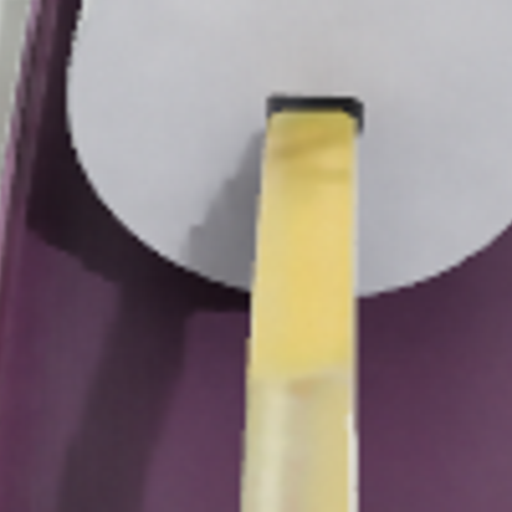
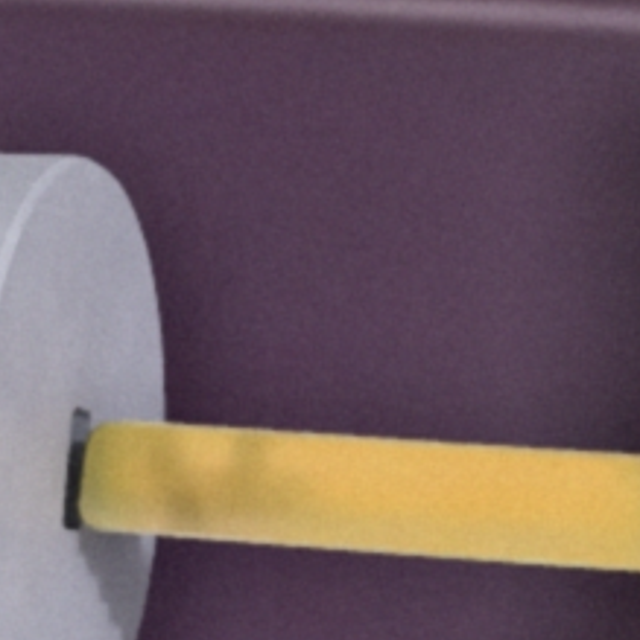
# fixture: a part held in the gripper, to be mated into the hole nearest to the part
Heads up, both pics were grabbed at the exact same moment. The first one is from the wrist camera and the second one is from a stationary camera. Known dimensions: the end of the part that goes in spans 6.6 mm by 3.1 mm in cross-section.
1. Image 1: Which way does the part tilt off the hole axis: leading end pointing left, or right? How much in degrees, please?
0 degrees
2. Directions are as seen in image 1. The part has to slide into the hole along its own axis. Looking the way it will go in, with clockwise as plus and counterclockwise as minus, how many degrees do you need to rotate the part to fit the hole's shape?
+7°
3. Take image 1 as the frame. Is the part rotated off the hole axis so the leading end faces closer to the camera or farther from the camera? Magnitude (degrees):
7 degrees farther
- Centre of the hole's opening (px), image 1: (315, 116)
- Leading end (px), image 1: (311, 124)
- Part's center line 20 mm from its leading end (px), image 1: (307, 265)
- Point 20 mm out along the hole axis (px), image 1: (310, 283)
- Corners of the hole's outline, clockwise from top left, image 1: (266, 93), (365, 98), (362, 138), (265, 133)
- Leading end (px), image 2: (85, 474)
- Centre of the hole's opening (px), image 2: (76, 469)
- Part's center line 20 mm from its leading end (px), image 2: (410, 494)
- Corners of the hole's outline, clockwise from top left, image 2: (72, 405), (91, 412), (80, 532), (61, 527)
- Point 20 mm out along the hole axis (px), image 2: (411, 492)
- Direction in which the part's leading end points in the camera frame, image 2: [-0.87, -0.04, 0.48]
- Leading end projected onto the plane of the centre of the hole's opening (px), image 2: (78, 474)
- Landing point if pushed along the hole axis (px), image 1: (311, 121)
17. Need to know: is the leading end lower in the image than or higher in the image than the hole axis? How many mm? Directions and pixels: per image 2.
0.3 mm lower
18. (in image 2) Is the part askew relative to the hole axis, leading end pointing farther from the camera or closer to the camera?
Farther
